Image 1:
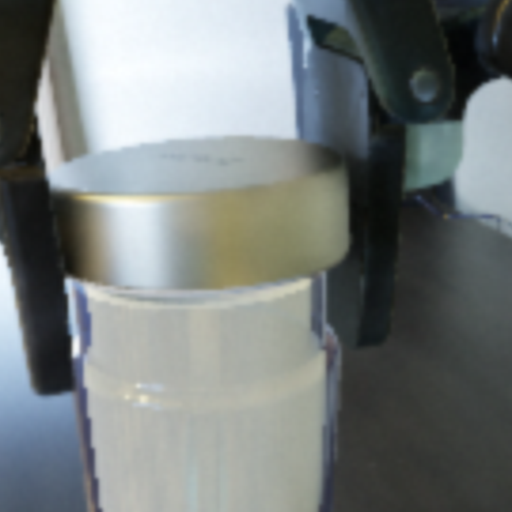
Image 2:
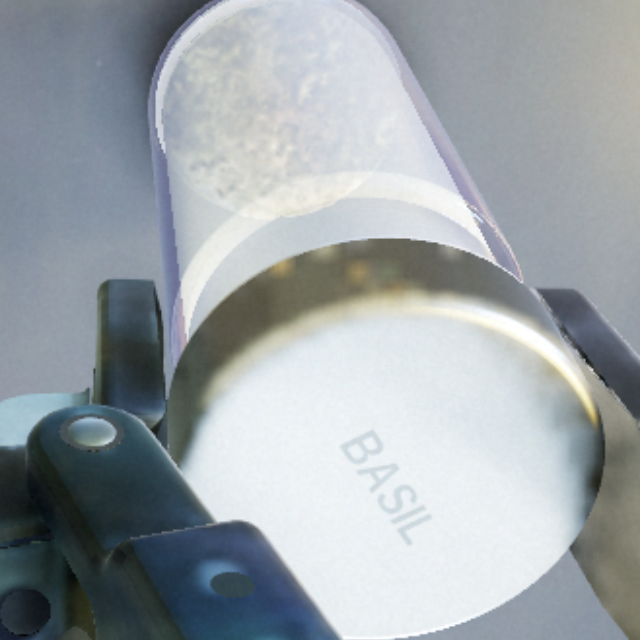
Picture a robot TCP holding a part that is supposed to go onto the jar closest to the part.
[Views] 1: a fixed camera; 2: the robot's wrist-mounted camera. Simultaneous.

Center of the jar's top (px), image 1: x=202, y=334
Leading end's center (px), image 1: x=202, y=247
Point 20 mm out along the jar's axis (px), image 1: x=192, y=213
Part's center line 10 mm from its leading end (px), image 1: x=195, y=184
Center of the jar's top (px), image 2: x=350, y=341
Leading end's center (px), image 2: x=366, y=406
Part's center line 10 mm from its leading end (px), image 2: x=383, y=464
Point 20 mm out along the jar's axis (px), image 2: x=381, y=442
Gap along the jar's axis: 15 mm
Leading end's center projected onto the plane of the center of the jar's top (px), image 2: x=344, y=335
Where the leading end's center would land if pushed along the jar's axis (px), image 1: x=208, y=335
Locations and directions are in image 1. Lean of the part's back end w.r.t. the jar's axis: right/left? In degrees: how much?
Left, 1 deg
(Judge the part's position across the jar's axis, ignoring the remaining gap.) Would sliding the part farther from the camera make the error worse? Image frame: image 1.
No
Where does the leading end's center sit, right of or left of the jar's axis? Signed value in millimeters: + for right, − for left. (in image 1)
1
